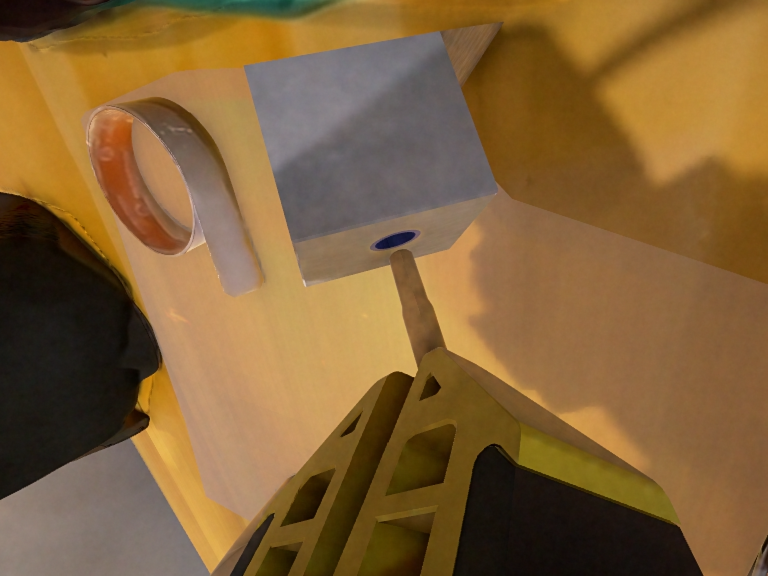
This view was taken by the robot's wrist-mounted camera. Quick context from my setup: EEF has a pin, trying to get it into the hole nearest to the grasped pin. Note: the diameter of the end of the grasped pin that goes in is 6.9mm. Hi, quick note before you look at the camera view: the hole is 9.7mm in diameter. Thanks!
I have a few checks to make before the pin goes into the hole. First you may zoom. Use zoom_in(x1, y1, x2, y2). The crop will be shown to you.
zoom_in(290, 190, 500, 400)
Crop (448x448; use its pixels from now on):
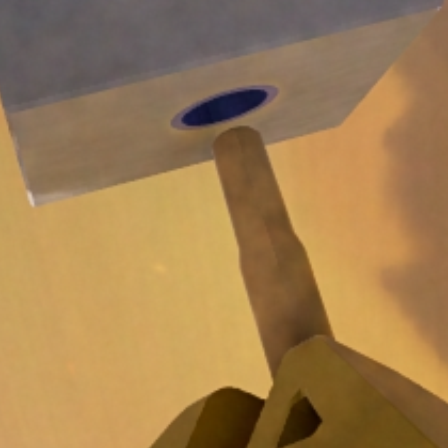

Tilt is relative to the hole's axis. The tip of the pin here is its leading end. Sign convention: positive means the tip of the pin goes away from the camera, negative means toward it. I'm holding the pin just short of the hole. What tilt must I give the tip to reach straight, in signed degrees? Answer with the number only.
-13

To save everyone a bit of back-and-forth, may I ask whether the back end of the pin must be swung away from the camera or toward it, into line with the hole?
Away

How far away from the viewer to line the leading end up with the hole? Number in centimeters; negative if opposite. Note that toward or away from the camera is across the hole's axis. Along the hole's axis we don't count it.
0.0

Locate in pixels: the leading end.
(234, 137)

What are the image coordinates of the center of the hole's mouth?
(224, 108)

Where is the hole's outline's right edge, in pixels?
(268, 94)

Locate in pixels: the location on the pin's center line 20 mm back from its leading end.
(288, 310)

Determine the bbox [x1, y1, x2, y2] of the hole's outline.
[181, 89, 268, 125]

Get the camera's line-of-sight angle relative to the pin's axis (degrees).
63°

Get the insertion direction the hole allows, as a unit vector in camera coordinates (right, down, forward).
[-0.29, -0.94, 0.18]

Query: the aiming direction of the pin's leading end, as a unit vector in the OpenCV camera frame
[-0.25, -0.88, 0.39]

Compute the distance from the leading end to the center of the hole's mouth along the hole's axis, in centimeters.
0.3 cm

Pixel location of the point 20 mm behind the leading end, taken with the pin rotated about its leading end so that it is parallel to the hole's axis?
(291, 316)

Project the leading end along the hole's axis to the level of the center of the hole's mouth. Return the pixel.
(225, 108)
